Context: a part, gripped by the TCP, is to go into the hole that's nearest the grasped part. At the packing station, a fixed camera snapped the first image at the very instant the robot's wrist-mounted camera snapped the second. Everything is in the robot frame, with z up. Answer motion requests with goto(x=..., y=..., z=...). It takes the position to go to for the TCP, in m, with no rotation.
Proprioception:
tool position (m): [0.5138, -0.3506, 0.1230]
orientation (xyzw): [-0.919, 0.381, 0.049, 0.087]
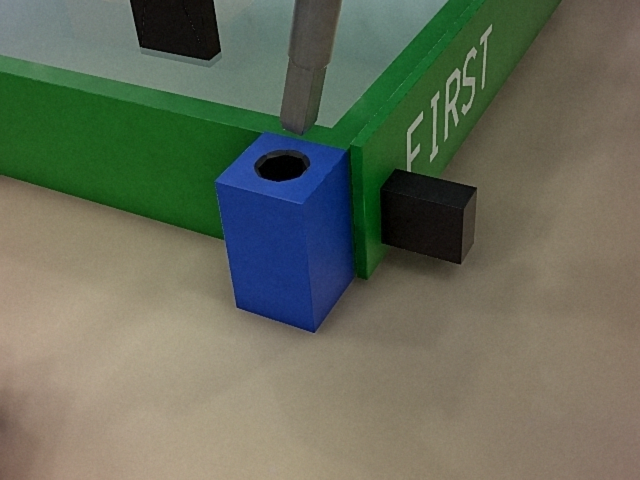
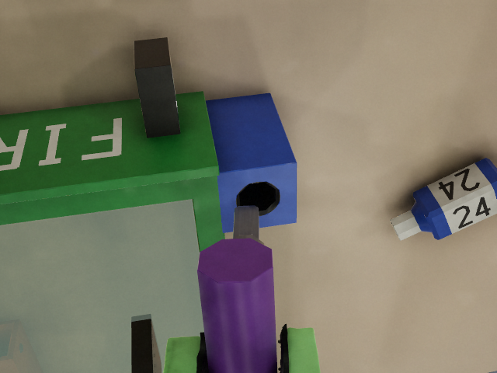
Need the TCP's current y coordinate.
-0.3506
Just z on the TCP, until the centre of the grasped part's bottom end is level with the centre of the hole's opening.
goto(x=0.5138, y=-0.3506, z=0.1136)
